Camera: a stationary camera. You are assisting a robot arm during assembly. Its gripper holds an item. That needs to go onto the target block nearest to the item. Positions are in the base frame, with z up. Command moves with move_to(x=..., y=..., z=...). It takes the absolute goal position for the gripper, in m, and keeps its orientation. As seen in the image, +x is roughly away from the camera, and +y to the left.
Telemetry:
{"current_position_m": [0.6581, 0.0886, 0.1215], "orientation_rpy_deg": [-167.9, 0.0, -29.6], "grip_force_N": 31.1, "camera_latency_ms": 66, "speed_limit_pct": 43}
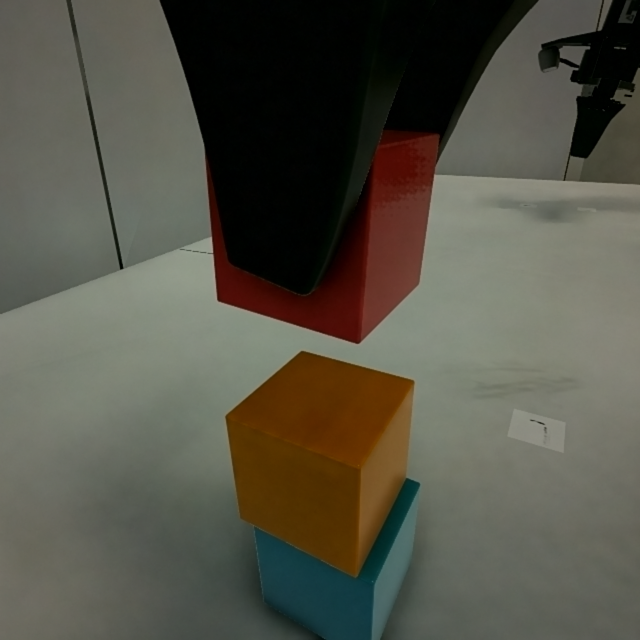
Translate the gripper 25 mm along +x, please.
move_to(x=0.6831, y=0.0886, z=0.1215)
